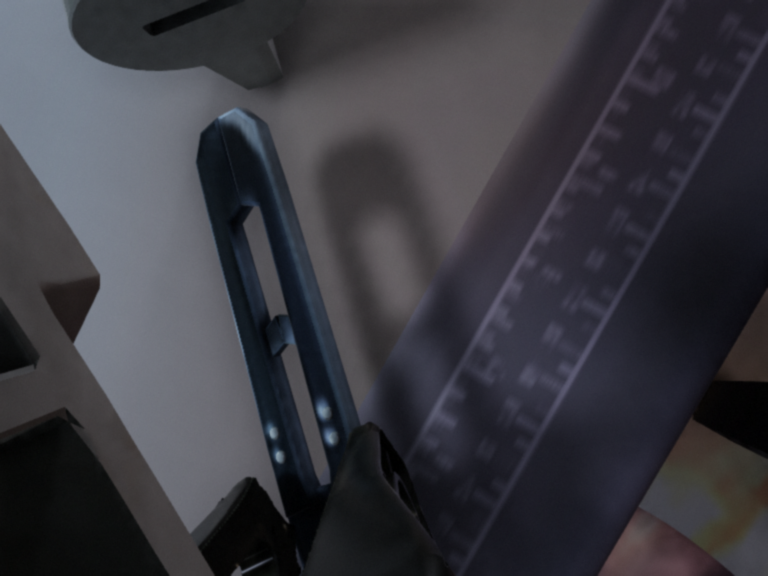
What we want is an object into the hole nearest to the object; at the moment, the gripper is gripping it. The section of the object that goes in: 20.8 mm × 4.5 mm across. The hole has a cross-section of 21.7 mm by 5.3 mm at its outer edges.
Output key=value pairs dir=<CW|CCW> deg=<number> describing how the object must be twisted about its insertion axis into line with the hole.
dir=CW deg=27
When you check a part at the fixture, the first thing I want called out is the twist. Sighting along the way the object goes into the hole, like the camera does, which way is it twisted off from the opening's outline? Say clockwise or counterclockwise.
counterclockwise
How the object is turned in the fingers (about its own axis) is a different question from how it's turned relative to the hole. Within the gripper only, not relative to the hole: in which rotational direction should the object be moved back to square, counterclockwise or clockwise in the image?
Clockwise
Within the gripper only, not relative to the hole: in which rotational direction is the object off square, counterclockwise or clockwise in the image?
Counterclockwise
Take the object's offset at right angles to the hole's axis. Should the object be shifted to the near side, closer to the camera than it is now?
Yes
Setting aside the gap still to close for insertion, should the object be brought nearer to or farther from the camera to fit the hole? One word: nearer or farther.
nearer
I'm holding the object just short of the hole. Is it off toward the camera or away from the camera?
It's off away from the camera.
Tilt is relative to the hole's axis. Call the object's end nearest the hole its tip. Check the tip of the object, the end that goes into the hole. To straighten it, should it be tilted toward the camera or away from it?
Toward the camera
